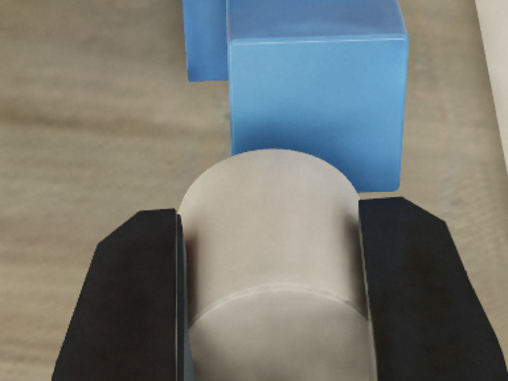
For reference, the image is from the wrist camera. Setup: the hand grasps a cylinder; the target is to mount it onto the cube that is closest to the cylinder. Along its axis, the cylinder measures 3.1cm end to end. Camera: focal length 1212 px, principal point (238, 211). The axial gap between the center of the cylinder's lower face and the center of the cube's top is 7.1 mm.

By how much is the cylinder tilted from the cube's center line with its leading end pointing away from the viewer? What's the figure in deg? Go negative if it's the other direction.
-4
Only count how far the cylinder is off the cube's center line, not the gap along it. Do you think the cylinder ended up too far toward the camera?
No
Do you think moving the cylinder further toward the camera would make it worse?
No
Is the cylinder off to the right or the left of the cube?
It's off to the left.
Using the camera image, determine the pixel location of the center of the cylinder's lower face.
(270, 221)
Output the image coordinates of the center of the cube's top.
(317, 120)
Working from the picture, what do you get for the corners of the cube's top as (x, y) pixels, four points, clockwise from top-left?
(226, 39), (411, 34), (400, 194), (231, 199)
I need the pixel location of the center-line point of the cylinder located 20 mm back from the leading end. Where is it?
(276, 310)
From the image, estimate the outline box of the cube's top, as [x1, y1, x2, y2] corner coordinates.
[226, 34, 411, 199]
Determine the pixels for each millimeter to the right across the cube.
6.5
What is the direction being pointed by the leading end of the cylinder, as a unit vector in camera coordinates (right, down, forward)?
[-0.02, -0.63, 0.78]
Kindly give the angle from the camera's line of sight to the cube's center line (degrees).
31
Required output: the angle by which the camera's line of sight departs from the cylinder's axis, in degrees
40
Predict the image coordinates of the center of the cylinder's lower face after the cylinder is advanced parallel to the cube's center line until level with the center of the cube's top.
(268, 195)
